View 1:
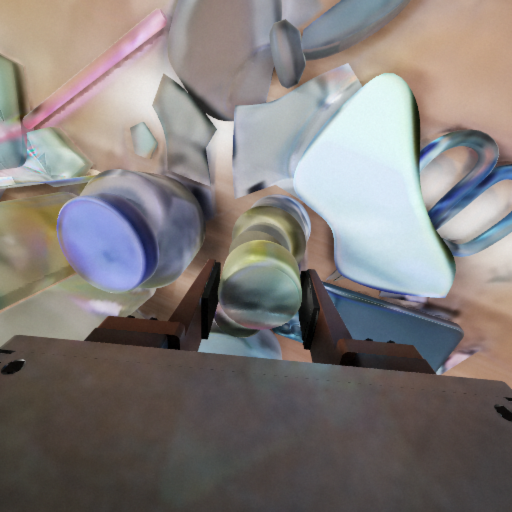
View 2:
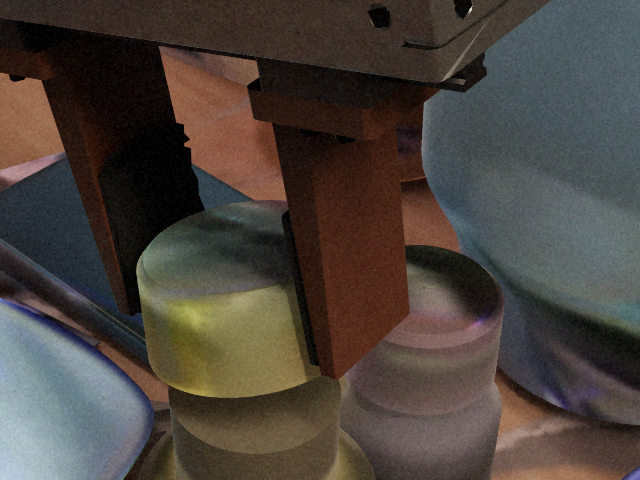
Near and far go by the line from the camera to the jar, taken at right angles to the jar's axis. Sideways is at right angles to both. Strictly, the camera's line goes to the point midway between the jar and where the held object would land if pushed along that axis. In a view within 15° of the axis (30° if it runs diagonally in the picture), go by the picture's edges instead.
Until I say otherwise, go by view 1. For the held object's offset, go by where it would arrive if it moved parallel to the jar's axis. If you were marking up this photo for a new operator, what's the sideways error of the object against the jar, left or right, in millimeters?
Right, 7.3 mm
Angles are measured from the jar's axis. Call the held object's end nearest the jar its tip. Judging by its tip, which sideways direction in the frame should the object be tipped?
Right
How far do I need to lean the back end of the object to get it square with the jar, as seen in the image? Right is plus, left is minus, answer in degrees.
-13°
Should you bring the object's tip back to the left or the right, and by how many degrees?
The right, 13°
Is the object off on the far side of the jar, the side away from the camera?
Yes
